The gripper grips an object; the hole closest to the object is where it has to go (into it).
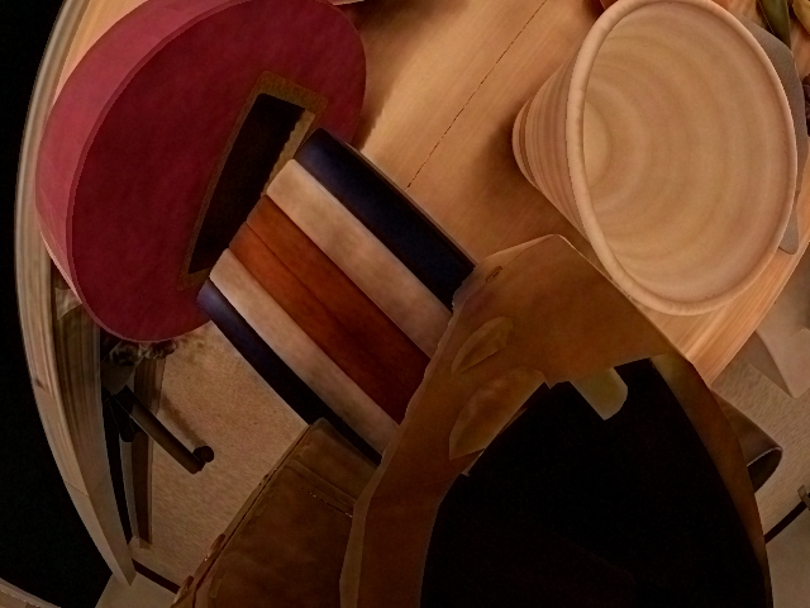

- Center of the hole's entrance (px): x=249, y=188
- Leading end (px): x=274, y=219
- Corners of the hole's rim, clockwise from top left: x=259, y=91, x=317, y=113, x=247, y=255, x=186, y=275
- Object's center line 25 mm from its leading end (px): x=334, y=282
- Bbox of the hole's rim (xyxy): [186, 91, 317, 275]
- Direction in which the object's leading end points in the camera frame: [-0.70, -0.71, -0.01]
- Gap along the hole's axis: 17.8 mm
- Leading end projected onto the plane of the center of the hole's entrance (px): x=233, y=189
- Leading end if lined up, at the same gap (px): x=289, y=216
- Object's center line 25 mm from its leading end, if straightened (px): x=344, y=269

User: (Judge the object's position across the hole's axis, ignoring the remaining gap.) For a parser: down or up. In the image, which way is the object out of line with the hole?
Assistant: down

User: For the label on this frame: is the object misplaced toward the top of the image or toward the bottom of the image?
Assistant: Bottom

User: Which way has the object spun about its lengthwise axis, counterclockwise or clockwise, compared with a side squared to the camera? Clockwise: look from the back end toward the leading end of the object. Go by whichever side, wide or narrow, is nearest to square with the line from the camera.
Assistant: Counterclockwise

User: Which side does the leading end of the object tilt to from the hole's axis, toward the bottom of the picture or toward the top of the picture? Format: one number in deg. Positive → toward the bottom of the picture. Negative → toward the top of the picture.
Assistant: -10

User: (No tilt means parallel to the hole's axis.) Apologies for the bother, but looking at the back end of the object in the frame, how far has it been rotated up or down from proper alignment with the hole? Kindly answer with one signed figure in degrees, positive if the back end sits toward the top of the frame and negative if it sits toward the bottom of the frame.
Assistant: -10°

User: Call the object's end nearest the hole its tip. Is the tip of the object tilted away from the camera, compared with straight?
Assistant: No

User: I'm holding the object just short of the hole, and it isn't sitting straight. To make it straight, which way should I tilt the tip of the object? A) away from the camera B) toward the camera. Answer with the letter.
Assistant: A

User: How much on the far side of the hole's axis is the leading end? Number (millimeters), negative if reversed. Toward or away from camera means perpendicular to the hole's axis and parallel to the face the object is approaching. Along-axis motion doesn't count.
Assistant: -7.3

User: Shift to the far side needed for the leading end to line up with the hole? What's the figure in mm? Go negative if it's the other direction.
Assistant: 7.3

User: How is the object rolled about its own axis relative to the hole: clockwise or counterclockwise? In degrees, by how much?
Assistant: 6 degrees clockwise

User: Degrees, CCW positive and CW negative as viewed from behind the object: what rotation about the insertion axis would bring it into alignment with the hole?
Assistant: 6°
